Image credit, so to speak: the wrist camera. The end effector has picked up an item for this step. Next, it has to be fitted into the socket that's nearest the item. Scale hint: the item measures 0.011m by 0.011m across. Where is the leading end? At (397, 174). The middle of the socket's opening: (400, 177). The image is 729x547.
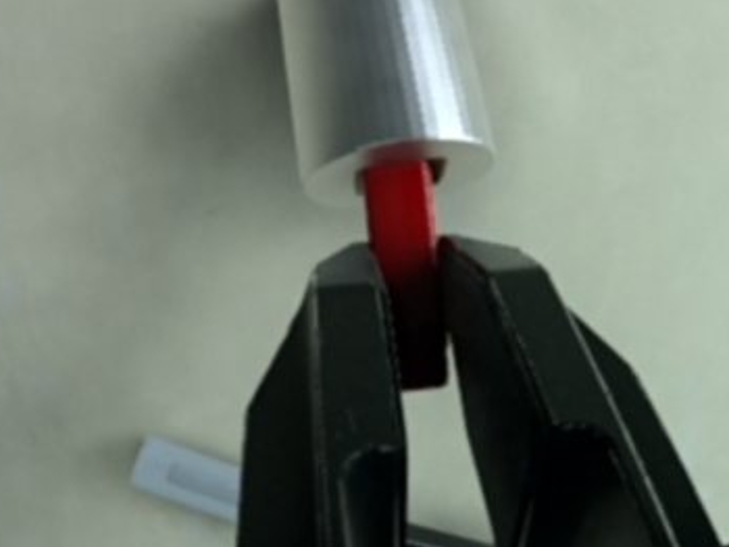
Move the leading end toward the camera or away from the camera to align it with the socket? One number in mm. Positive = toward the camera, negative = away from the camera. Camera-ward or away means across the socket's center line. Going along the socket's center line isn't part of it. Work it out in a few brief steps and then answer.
Leading end at (397, 174), socket at (400, 177)
Gap along the axis ≈ 1.0 mm
Pushed straight in, it lands at (395, 168)
Its miss has a component of 9.7 px toward the camera
Scale that way ≈ 1.94 px/mm
Offset = 9.7 / 1.94 = 5.0 mm
=> -5.0

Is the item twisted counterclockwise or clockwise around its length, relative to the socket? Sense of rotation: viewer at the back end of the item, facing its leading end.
counterclockwise

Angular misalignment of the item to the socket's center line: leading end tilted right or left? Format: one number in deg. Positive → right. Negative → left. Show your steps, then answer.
Leading end at (397, 174)
30 mm back along its center line: (415, 358)
If it were straight, that would be at (427, 356)
The difference has a component of 12.1 px left
At about 6.48 px/mm, that's 12.1 / 6.48 = 1.9 mm
Its back end leans asin(1.9 / 30) = 4° that way, so its leading end points right
=> 4
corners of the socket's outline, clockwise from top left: (357, 168), (446, 156), (437, 185), (358, 196)
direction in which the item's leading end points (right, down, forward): [-0.07, -0.96, 0.27]
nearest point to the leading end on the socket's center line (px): (401, 183)
